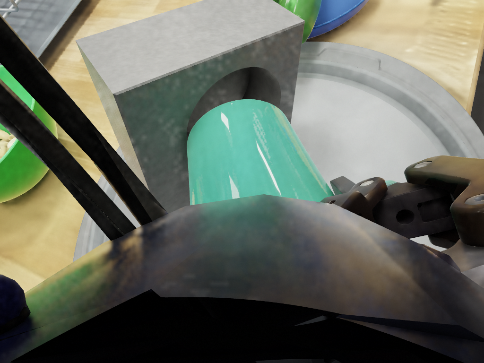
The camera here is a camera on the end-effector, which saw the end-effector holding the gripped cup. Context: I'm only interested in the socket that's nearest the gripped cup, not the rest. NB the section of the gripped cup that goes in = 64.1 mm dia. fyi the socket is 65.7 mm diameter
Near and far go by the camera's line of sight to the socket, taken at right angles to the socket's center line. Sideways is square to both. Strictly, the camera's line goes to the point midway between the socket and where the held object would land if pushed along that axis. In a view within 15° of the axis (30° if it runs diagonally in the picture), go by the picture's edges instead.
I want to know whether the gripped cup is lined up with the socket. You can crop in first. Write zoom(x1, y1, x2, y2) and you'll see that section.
zoom(120, 0, 320, 200)
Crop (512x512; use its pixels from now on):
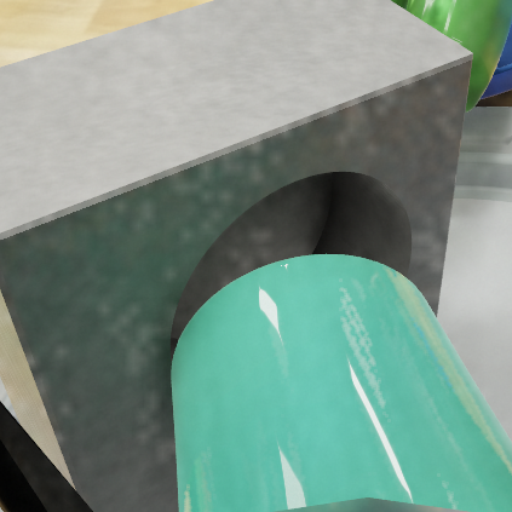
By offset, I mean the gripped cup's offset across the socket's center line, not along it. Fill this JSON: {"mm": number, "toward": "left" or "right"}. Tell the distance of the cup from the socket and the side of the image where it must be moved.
{"mm": 5.8, "toward": "right"}
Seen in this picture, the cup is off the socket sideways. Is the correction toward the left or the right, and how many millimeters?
Toward the right, 5.8 mm
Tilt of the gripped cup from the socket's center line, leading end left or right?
right
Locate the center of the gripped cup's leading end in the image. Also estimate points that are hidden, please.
(301, 346)
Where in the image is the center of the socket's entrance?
(298, 305)
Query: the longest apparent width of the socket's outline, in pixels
290 px
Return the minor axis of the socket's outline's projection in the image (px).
184 px
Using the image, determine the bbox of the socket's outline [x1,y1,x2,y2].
[171, 171, 410, 417]
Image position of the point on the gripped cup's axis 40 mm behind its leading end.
(345, 493)
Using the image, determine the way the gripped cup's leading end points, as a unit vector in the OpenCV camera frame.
[-0.22, -0.80, 0.56]
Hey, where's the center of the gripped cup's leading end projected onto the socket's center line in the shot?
(324, 332)
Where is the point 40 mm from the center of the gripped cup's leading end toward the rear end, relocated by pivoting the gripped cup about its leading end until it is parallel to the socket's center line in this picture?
(412, 463)
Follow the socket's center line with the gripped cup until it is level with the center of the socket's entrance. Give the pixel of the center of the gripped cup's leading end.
(275, 318)
